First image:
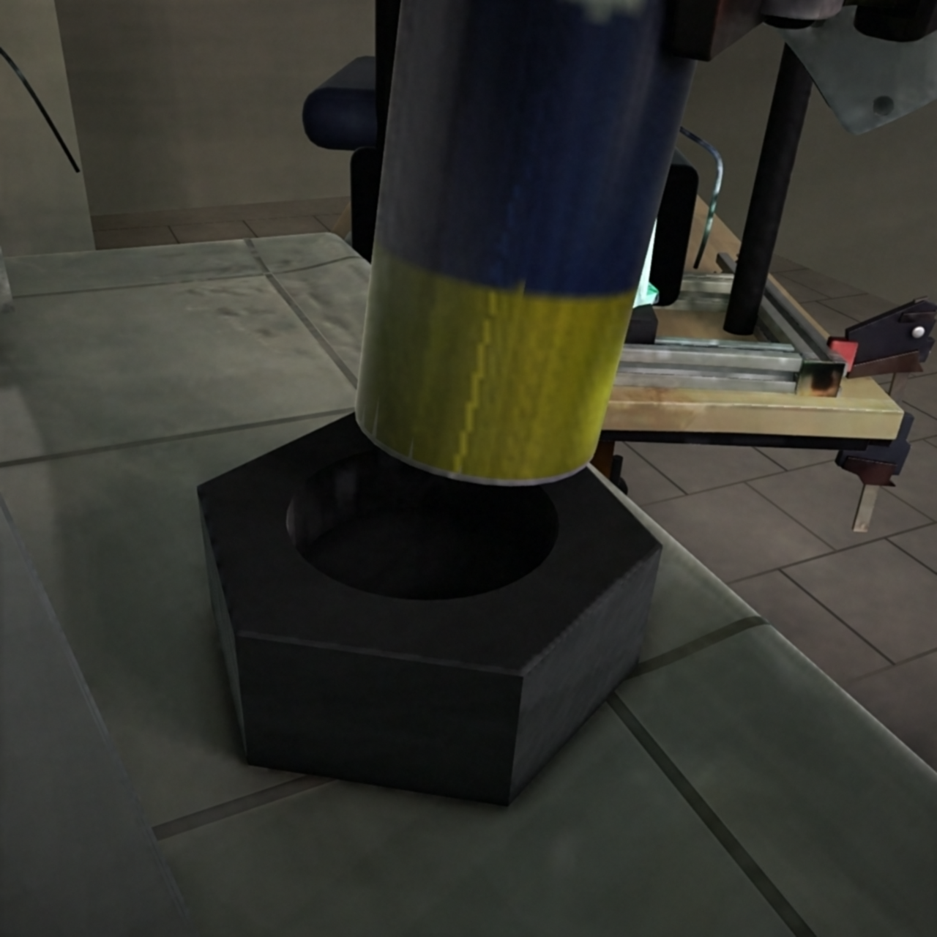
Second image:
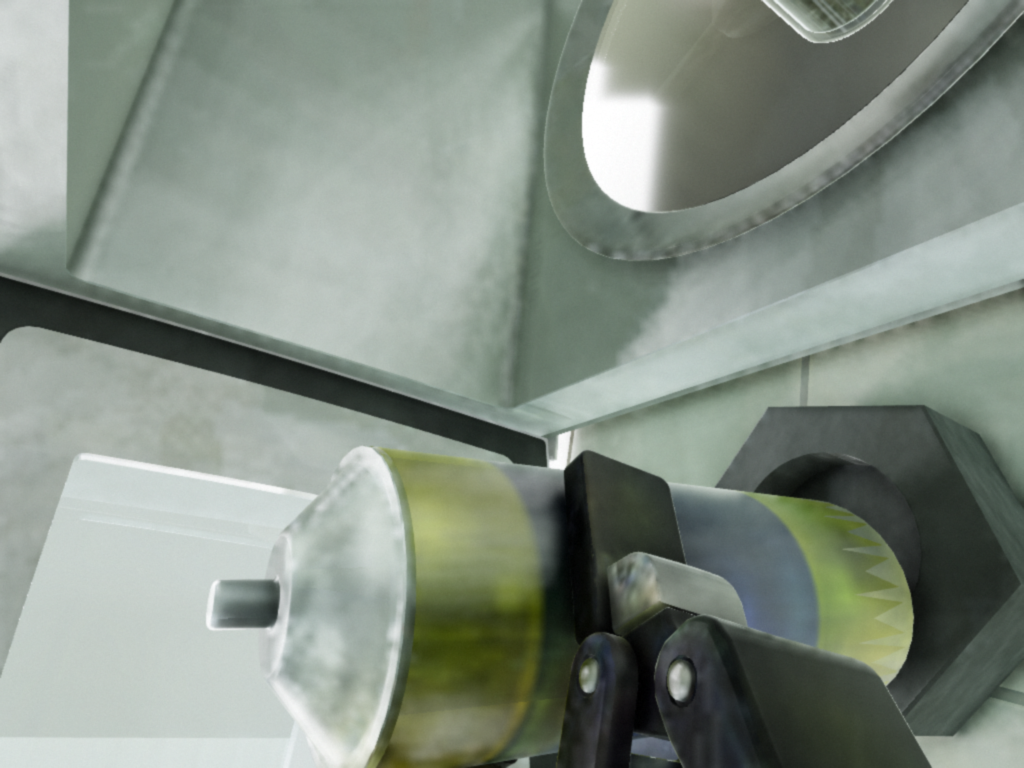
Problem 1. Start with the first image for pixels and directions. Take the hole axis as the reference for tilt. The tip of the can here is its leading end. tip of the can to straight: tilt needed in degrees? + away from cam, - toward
+3°
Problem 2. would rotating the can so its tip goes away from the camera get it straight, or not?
yes
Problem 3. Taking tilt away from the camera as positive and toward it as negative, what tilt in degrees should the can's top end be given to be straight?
-3°
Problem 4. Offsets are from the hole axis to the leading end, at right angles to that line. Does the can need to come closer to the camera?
Yes.
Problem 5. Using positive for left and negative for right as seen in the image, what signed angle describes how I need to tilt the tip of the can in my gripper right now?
-6°
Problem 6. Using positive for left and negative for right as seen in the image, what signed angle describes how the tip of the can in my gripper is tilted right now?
6°
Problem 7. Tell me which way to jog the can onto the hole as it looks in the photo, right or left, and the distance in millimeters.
Left, 11.0 millimeters
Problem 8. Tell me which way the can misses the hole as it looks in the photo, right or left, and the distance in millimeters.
Right, 11.0 millimeters
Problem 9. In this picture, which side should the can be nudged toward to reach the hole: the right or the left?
It should be nudged toward the left.
